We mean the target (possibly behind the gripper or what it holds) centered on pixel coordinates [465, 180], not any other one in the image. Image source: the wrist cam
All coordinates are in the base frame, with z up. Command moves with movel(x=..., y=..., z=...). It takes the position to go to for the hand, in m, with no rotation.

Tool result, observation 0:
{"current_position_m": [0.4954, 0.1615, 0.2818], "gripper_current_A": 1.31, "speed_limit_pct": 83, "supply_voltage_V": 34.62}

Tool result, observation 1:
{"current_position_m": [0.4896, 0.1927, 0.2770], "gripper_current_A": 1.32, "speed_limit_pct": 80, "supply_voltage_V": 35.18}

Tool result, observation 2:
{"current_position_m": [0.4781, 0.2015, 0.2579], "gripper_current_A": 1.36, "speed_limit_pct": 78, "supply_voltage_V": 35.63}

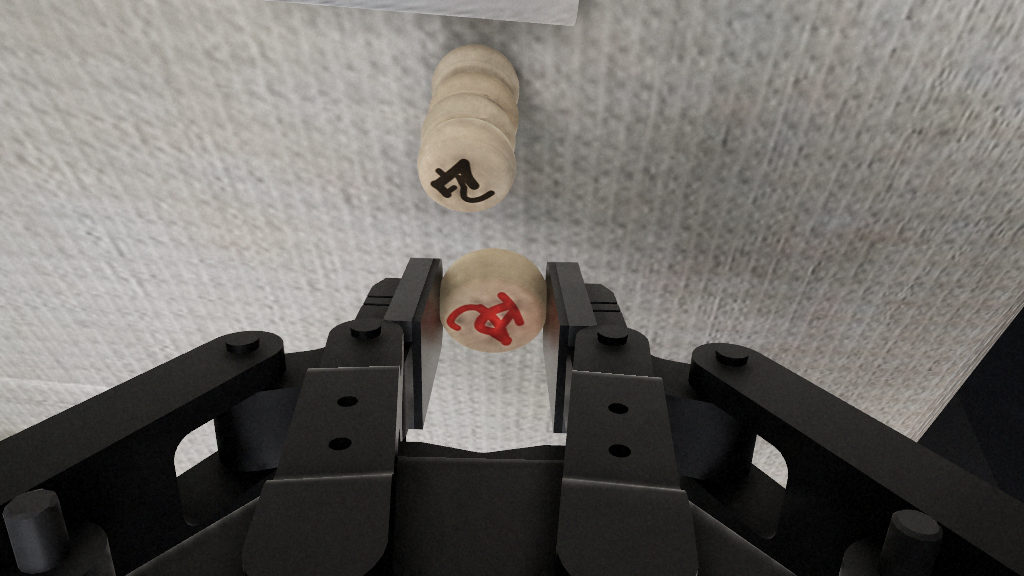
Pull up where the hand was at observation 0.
[0.4954, 0.1615, 0.2818]
